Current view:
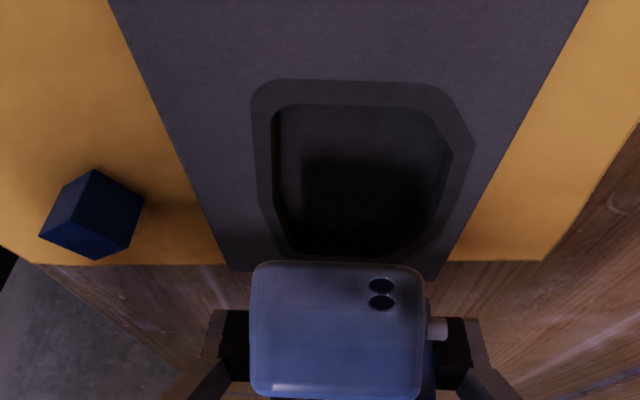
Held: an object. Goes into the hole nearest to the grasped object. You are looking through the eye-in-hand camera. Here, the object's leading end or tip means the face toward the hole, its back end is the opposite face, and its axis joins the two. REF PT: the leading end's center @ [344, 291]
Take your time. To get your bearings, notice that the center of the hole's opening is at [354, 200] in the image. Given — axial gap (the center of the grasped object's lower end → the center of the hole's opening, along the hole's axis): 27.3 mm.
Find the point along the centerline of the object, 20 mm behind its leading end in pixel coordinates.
[343, 354]

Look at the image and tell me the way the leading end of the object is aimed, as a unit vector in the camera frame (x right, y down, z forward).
[0.04, -0.92, 0.40]

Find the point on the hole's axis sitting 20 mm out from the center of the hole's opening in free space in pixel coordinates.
[353, 252]

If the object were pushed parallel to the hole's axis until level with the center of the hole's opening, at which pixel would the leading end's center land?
[346, 221]

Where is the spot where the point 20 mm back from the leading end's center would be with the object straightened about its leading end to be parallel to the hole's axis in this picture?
[342, 352]

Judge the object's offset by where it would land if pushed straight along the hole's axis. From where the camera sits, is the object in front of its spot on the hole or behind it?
behind

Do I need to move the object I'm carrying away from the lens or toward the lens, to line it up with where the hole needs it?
I need to move it toward the lens.

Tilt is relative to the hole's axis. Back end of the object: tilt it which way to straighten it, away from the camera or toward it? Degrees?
Toward the camera, 11°

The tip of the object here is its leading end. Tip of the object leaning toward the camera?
Yes

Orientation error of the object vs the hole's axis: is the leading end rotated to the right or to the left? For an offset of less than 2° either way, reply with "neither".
neither
